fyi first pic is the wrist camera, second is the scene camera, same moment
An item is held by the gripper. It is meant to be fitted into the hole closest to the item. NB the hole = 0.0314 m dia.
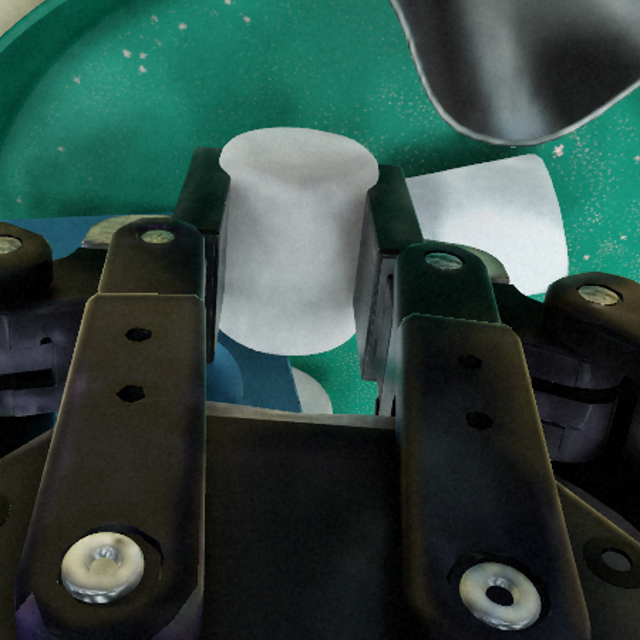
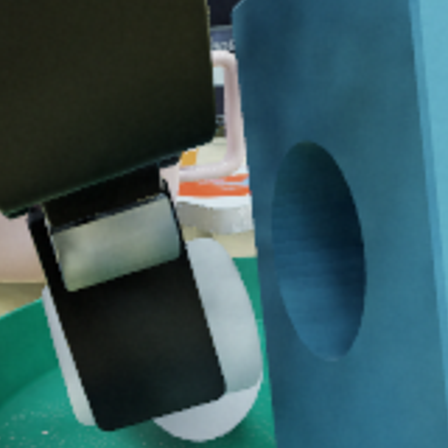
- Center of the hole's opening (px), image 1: (150, 386)
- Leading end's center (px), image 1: (285, 315)
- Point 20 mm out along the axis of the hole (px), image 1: (149, 298)
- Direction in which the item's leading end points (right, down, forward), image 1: [-0.08, 0.90, 0.42]
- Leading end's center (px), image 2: (235, 309)
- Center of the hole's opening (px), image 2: (312, 251)
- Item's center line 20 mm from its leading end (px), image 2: (125, 338)
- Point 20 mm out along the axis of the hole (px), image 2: (171, 267)
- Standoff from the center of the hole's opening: 4.3 mm
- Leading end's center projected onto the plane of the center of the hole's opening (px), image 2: (260, 306)
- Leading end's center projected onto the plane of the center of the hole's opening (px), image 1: (283, 332)
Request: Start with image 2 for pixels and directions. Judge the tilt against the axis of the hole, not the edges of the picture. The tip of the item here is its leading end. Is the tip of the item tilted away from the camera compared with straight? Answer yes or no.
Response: no
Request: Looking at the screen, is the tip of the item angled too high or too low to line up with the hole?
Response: Too high
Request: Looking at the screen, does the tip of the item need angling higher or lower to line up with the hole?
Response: Lower
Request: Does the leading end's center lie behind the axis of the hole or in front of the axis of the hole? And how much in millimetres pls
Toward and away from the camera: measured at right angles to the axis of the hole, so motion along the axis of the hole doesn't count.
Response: 25.9 mm behind
